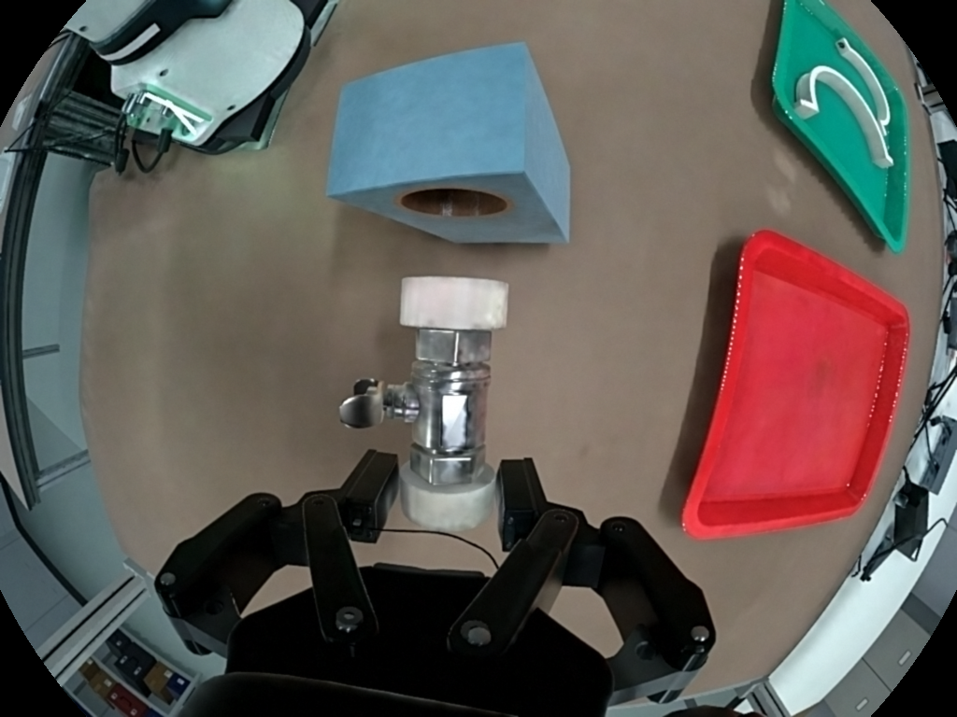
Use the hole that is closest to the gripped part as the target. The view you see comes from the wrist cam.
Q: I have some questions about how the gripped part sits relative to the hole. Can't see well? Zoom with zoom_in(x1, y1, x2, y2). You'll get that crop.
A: zoom_in(160, 50, 670, 560)
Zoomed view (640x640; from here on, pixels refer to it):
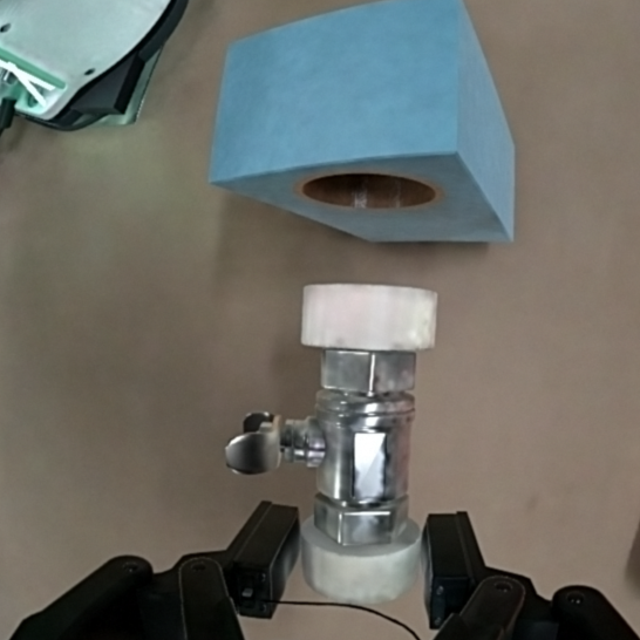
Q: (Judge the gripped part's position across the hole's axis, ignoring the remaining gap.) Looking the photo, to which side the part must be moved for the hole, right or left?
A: Left
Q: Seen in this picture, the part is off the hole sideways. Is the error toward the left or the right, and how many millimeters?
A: Toward the right, 2.1 mm
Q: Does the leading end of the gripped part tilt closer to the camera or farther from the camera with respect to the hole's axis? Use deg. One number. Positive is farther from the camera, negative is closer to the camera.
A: 1
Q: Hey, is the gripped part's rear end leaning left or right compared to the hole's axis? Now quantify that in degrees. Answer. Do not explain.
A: 1° left
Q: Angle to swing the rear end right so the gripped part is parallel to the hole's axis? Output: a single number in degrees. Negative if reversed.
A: 1
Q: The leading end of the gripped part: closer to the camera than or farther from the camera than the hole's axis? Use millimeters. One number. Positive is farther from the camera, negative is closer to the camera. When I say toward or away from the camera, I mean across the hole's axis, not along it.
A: -2.0
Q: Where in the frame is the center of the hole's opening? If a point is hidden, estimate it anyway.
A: x=368, y=193
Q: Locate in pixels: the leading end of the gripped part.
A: x=370, y=289
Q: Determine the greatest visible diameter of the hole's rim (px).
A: 135
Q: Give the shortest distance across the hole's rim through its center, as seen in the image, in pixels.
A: 34
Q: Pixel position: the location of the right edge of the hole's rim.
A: x=435, y=196
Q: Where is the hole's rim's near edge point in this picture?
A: x=369, y=173
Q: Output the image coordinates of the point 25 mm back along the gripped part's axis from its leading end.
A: x=367, y=365
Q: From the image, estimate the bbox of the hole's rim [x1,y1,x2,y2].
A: [301, 173, 436, 208]
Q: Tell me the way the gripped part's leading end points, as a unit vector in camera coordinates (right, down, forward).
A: [0.05, -0.99, -0.14]
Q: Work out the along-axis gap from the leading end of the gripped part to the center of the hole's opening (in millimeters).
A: 33.2
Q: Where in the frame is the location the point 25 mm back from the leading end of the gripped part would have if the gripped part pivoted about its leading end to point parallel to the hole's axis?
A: x=367, y=365
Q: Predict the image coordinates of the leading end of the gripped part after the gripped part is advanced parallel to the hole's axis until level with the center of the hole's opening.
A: x=375, y=191
